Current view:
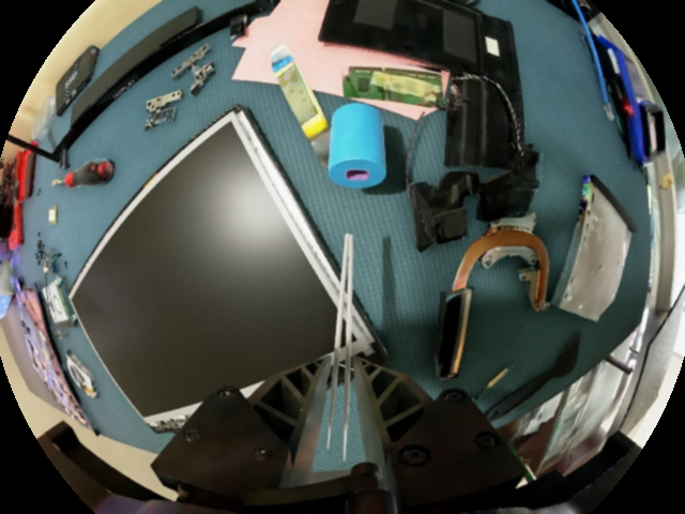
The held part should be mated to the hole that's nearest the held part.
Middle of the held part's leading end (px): [349, 234]
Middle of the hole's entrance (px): [357, 175]
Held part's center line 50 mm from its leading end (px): [343, 341]
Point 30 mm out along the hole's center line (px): [356, 232]
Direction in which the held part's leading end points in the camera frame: [0.05, -1.00, 0.08]
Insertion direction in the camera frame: [0.03, -0.98, 0.21]
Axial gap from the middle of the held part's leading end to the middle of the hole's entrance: 29.7 mm
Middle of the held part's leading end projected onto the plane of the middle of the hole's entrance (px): [350, 178]
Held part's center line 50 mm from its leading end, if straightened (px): [346, 344]
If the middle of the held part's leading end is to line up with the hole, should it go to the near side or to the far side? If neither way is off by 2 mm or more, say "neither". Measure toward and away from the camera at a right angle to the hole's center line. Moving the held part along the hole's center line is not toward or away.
Near side
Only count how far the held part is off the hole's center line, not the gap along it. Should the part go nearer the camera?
Yes
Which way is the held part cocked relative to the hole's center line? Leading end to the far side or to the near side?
Near side
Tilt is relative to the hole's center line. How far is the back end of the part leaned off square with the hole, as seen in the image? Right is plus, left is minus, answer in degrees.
-2°
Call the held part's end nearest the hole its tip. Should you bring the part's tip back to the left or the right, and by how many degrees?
The left, 2°
